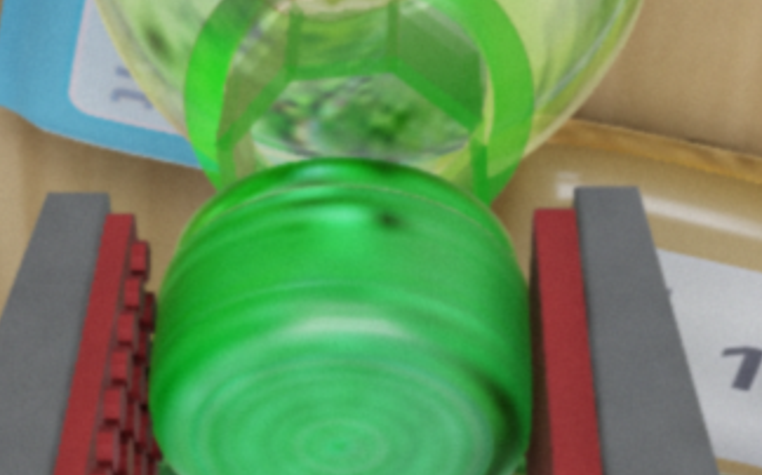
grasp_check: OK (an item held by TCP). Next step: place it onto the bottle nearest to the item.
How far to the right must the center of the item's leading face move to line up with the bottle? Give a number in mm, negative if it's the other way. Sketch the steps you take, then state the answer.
Leading end at (344, 274), bottle at (353, 182)
Gap along the axis ≈ 11.4 mm
Pushed straight on, it lands at (348, 204)
Its miss has a component of 4.0 px to the left
Scale that way ≈ 11.61 px/mm
Offset = 4.0 / 11.61 = 0.3 mm
Answer: +0.3
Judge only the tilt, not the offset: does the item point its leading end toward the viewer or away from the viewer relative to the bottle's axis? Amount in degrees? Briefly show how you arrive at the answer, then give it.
If it were straight, the item would be seen about 32° from end-on
It's seen about 49° from end-on
Its tail end leans 49 - 32 = 17° away from the viewer, so its leading end points toward the viewer
Answer: Toward, 17°
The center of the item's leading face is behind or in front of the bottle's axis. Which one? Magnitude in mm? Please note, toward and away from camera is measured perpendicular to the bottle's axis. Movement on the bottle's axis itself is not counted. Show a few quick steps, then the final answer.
Leading end at (344, 274), bottle at (353, 182)
Gap along the axis ≈ 11.4 mm
Pushed straight on, it lands at (348, 204)
Its miss has a component of 22.4 px away from the viewer
Scale that way ≈ 10.09 px/mm
Offset = 22.4 / 10.09 = 2.2 mm
Answer: Behind, 2.2 mm
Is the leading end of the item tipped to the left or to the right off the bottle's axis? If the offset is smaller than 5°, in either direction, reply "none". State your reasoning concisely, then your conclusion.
Leading end at (344, 274)
10 mm back along its center line: (342, 371)
If it were straight, that would be at (341, 344)
The difference has a component of 2.8 px to the right
At about 12.95 px/mm, that's 2.8 / 12.95 = 0.2 mm
Its tail end leans asin(0.2 / 10) = 1° that way, so its leading end points to the left
Answer: none
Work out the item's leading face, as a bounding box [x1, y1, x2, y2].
[173, 153, 518, 379]
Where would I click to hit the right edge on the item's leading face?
(518, 280)
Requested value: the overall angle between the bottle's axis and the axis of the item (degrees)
17°
